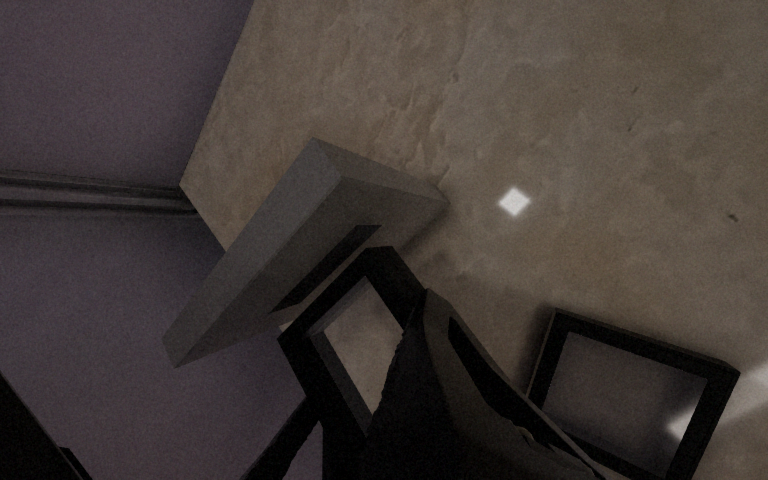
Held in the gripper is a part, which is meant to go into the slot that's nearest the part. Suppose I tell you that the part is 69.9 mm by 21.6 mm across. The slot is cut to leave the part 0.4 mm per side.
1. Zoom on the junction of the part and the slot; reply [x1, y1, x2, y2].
[170, 210, 430, 470]
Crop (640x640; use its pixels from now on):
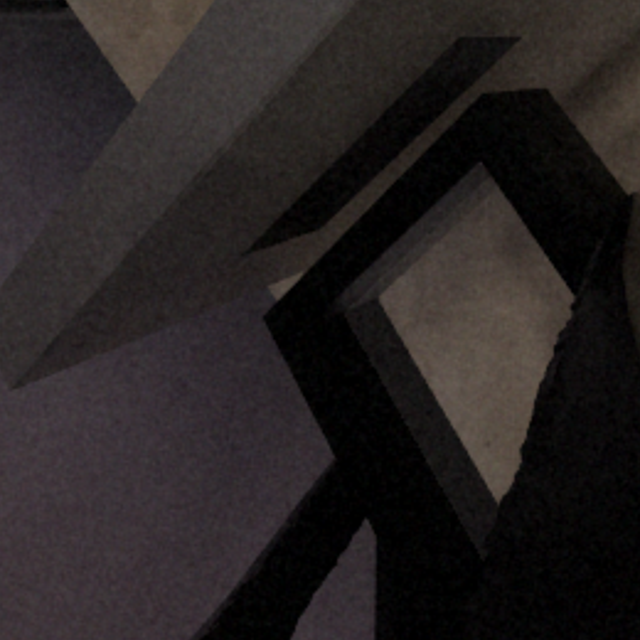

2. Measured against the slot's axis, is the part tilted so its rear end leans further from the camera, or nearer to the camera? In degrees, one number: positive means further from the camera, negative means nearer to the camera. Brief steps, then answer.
If it were straight, the part would be seen about 78° from end-on
It's seen about 75° from end-on
Its rear end leans 78 - 75 = 3° nearer to the camera, so its leading end points further from the camera
Answer: -3

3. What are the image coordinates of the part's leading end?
(398, 204)

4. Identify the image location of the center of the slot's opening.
(377, 149)

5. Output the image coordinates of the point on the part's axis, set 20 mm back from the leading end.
(455, 294)

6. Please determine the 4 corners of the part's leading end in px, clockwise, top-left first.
(482, 90), (546, 85), (340, 285), (260, 317)

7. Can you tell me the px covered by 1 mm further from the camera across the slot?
1.4

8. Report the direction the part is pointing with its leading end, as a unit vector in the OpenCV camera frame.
[-0.57, -0.76, 0.31]

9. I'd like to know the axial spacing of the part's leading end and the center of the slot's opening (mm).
12.3

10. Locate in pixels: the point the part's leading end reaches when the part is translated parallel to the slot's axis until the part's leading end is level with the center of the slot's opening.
(366, 152)

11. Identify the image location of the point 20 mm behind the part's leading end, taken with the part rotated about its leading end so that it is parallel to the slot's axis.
(455, 295)
